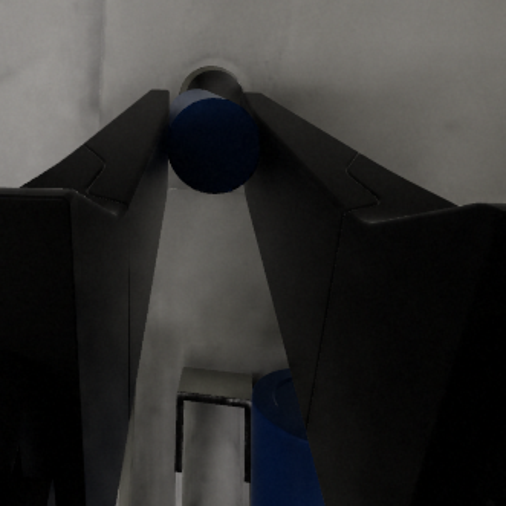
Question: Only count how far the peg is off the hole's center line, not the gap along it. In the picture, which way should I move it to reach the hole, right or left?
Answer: right

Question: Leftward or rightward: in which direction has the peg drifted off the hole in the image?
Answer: Leftward

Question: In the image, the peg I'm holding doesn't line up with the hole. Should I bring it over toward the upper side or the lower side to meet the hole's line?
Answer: upper

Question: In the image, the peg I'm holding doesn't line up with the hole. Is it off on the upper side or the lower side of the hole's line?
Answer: lower

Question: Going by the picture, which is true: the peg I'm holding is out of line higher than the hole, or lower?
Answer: lower

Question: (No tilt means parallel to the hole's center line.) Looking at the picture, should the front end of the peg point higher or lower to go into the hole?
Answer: lower

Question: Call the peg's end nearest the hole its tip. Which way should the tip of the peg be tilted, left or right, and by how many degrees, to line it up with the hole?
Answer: Right, 8 degrees

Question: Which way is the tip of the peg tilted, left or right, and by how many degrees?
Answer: Left, 8 degrees
